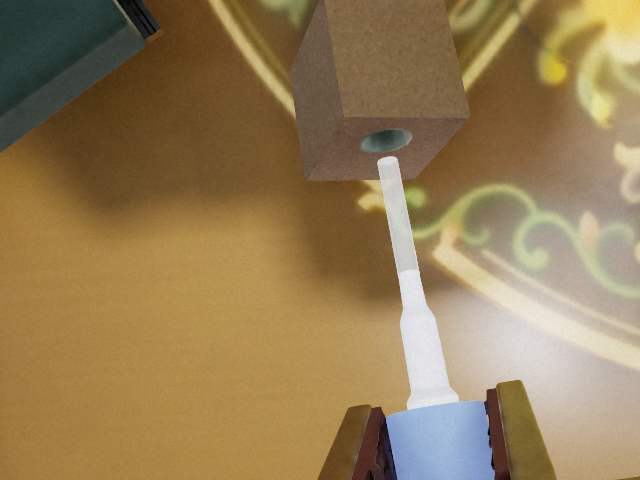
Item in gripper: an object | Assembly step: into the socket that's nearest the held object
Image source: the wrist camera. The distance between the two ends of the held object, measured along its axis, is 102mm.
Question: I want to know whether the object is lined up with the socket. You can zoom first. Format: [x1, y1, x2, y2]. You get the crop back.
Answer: [270, 70, 470, 270]
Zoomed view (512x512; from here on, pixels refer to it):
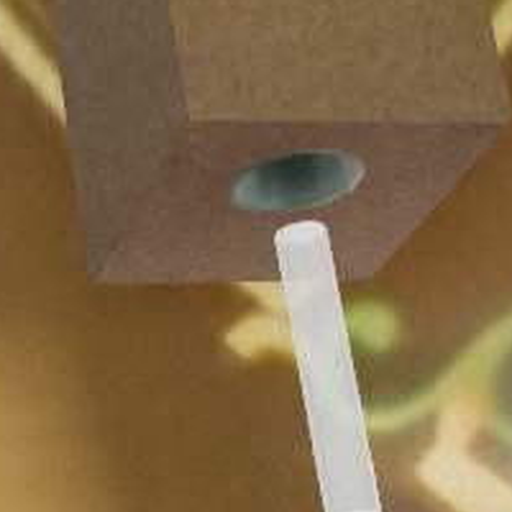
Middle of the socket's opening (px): (295, 181)
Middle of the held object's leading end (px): (300, 232)
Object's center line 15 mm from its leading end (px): (329, 387)
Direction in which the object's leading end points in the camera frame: [-0.14, -0.94, 0.31]
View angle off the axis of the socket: 65°
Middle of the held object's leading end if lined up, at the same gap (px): (301, 210)
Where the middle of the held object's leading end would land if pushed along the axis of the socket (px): (295, 204)
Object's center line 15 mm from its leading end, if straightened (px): (328, 387)
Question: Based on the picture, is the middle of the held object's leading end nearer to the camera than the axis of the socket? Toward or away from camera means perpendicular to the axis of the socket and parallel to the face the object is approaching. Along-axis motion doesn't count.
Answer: No
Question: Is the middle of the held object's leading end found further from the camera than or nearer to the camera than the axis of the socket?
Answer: Further
